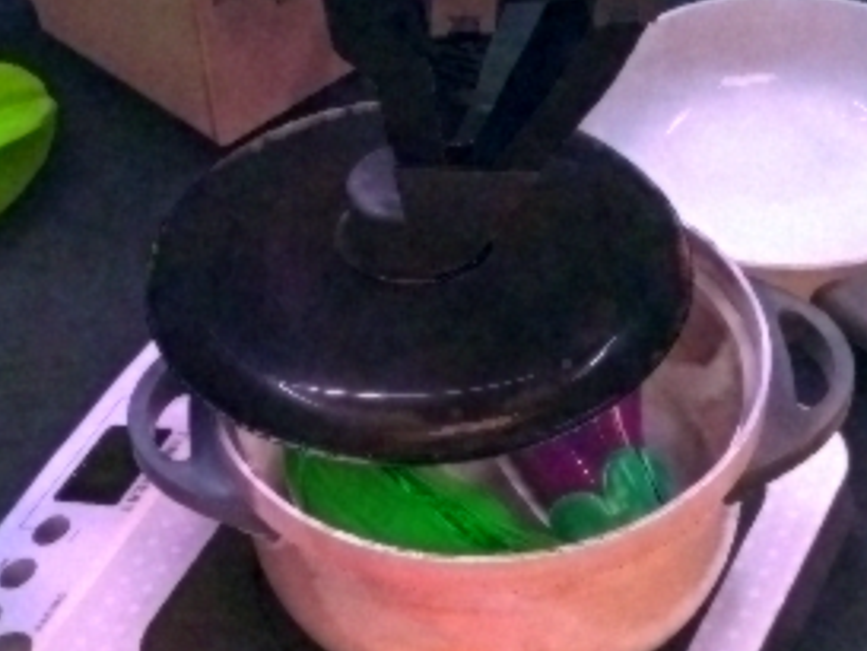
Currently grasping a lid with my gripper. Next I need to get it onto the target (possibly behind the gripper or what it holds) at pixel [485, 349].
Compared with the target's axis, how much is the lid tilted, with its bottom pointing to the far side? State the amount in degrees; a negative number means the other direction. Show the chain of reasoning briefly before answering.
Bottom at [417, 278]
10 mm back along its center line: [415, 240]
If it were straight, that would be at [414, 241]
The difference has a component of 0.7 px to the far side
At about 3.14 px/mm, that's 0.7 / 3.14 = 0.2 mm
Its tail end leans asin(0.2 / 10) = 1° that way, so its bottom points to the near side
So: -1
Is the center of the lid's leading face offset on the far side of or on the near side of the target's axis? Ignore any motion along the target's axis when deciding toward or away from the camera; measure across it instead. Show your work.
Bottom at [417, 278], target at [485, 349]
Gap along the axis ≈ 2.7 mm
Pushed straight on, it lands at [418, 287]
Its miss has a component of 66.5 px to the far side
Scale that way ≈ 3.23 px/mm
Offset = 66.5 / 3.23 = 20.6 mm
So: far side
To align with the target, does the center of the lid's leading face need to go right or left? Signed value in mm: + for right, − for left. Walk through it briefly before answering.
Bottom at [417, 278], target at [485, 349]
Gap along the axis ≈ 2.7 mm
Pushed straight on, it lands at [418, 287]
Its miss has a component of 62.5 px left
Scale that way ≈ 4.79 px/mm
Offset = 62.5 / 4.79 = 13.0 mm
So: 13.0
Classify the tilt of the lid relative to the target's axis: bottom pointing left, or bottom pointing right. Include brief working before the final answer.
Bottom at [417, 278]
10 mm back along its center line: [415, 240]
If it were straight, that would be at [414, 241]
The difference has a component of 1.5 px right
At about 4.82 px/mm, that's 1.5 / 4.82 = 0.3 mm
Its tail end leans asin(0.3 / 10) = 2° that way, so its bottom points left
So: left
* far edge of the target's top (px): [470, 171]
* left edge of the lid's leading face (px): [148, 291]
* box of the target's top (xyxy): [207, 172, 770, 560]
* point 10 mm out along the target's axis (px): [483, 313]
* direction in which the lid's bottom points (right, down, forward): [0.05, 0.66, 0.75]
